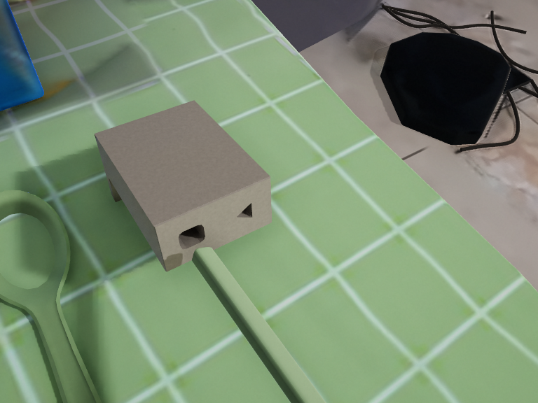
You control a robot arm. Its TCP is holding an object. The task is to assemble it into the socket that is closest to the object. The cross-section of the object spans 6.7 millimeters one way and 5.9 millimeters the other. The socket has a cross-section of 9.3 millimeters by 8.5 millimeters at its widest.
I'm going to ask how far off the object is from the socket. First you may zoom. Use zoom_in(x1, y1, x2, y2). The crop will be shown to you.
zoom_in(140, 200, 280, 340)
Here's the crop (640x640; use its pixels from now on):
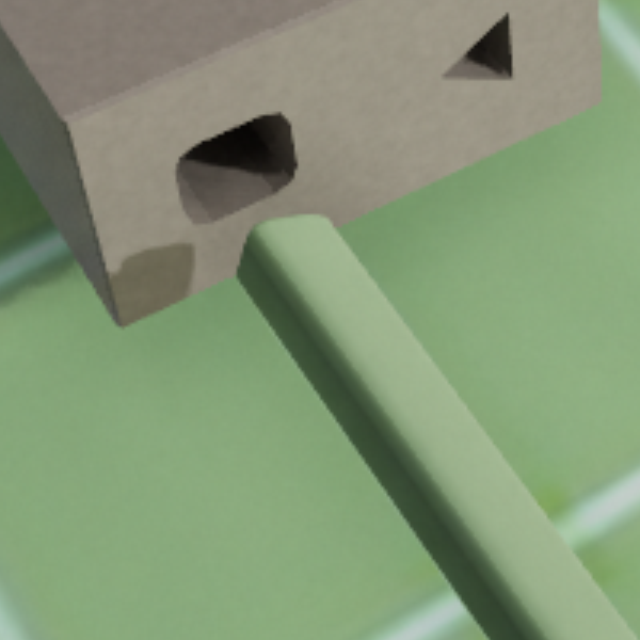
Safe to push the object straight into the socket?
Not yet. Turn the object 23° anticlockwise, as seen from its rear end. Then push it straight in.
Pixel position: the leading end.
[276, 241]
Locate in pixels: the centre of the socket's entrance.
[237, 169]
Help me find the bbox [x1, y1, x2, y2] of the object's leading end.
[225, 203, 326, 280]
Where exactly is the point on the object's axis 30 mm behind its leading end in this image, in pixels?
[490, 540]
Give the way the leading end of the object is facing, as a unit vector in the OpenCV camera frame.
[-0.54, -0.56, 0.63]
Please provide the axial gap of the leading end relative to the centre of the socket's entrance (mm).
7.8 mm
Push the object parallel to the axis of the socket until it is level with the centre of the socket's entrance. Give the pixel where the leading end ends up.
[229, 174]
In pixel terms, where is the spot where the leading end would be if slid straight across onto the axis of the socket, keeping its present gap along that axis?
[284, 236]
